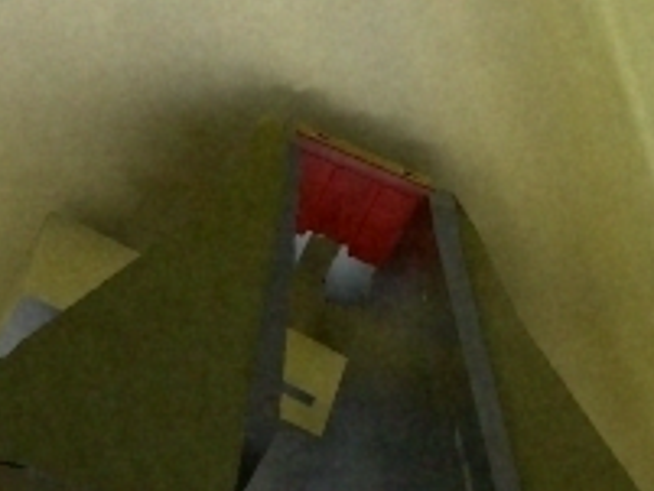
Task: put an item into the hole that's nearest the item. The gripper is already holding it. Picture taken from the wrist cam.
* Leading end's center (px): (301, 290)
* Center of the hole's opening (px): (253, 372)
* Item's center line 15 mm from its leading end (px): (351, 187)
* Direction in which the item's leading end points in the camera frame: [-0.41, 0.89, 0.22]
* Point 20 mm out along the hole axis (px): (331, 243)
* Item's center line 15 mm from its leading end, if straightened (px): (361, 191)
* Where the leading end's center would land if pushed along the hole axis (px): (255, 367)
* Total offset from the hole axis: 1.7 mm
